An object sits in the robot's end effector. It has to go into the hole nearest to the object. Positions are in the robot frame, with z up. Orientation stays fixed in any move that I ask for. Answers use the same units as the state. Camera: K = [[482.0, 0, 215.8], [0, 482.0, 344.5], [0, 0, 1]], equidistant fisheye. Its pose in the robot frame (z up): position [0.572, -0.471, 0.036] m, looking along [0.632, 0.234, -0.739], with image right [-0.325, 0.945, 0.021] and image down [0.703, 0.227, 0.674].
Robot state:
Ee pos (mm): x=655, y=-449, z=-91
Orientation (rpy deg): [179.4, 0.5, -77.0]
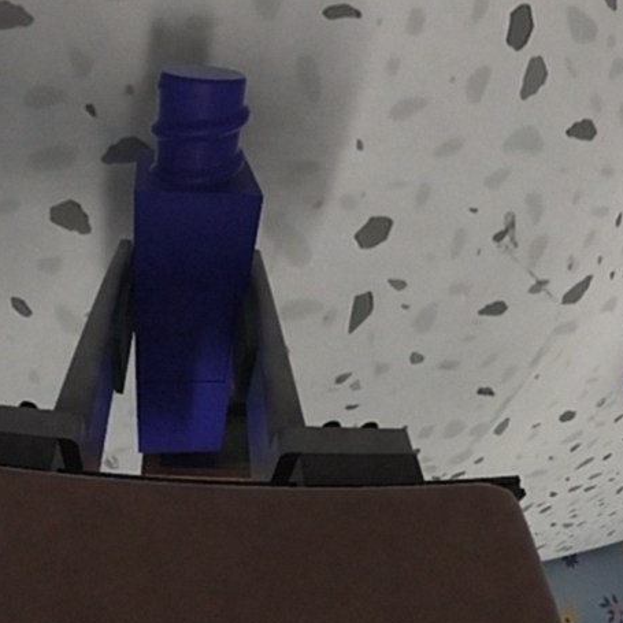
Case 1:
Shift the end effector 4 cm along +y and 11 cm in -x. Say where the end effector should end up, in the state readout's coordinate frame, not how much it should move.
x=545, y=-409, z=-91
